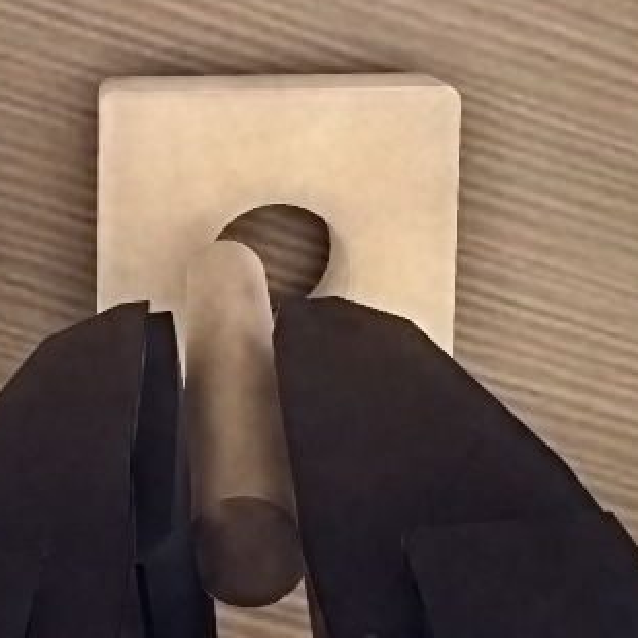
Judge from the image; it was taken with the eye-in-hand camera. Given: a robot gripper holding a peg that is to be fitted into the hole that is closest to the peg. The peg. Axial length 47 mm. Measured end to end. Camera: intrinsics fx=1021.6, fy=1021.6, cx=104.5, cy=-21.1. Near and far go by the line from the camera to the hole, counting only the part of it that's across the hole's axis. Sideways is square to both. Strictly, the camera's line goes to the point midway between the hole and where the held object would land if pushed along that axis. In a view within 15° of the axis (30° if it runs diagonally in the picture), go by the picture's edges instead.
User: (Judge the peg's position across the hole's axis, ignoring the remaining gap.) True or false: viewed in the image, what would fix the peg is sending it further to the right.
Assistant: True
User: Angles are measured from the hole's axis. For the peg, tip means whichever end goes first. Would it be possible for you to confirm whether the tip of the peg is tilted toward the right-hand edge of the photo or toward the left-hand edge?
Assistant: It is tilted toward the right-hand edge.
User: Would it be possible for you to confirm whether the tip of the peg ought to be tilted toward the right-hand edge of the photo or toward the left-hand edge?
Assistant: It ought to be tilted toward the left-hand edge.
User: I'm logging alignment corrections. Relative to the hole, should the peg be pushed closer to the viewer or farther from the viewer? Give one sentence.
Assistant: It should be pushed farther from the viewer.
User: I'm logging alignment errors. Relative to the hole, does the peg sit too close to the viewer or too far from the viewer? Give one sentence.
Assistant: It sits too close to the viewer.
